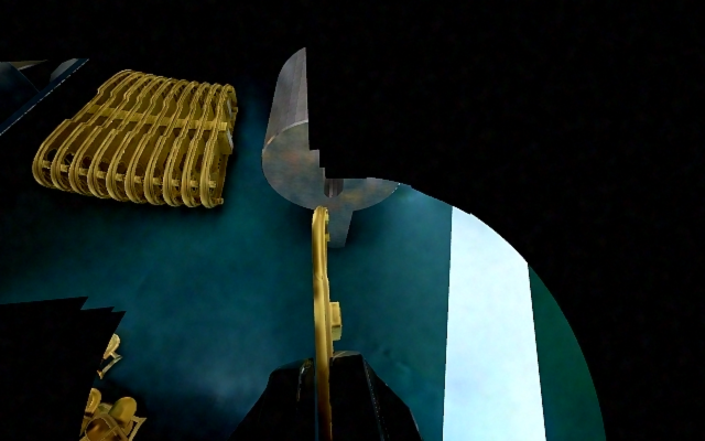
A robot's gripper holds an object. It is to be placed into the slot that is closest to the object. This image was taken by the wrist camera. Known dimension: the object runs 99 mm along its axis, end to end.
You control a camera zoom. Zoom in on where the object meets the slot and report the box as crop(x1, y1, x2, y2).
crop(160, 100, 470, 410)
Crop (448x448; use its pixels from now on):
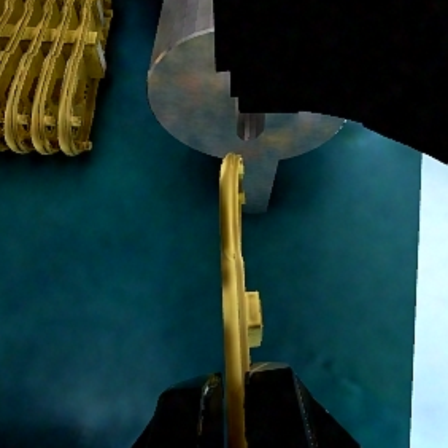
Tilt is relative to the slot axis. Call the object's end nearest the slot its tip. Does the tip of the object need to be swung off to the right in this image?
Yes.
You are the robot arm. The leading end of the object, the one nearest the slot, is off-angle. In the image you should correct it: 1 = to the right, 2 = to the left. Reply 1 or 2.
1
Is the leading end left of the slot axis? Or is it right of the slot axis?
Left
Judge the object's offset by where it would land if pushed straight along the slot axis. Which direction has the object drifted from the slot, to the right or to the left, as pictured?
It has drifted to the left.
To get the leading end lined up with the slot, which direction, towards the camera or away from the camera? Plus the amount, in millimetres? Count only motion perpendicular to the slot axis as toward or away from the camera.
Towards, 8.7 mm
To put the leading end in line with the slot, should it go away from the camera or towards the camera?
Towards
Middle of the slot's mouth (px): (250, 107)
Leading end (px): (232, 164)
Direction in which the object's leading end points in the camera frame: [-0.10, -0.85, 0.52]
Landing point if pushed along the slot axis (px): (235, 124)
